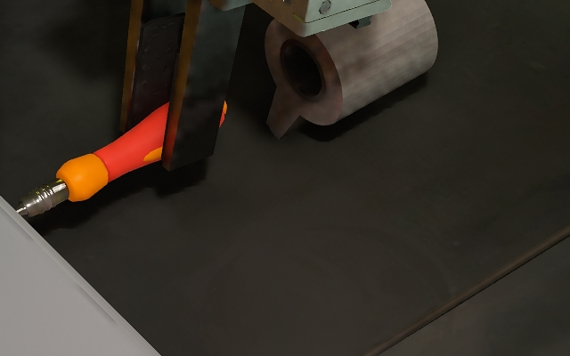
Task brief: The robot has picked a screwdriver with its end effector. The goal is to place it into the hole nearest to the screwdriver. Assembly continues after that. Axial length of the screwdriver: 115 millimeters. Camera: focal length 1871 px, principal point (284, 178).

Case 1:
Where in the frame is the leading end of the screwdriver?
(223, 102)
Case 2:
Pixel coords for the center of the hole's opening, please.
(302, 71)
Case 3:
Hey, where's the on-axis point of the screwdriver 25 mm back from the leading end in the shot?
(175, 127)
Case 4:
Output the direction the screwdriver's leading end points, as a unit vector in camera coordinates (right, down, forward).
[0.76, -0.44, 0.48]
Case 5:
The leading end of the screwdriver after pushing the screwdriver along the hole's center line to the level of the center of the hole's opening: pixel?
(297, 62)
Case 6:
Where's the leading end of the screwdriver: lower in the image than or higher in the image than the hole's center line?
Higher
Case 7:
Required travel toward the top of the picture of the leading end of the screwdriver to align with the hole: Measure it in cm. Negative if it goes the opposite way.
-0.44
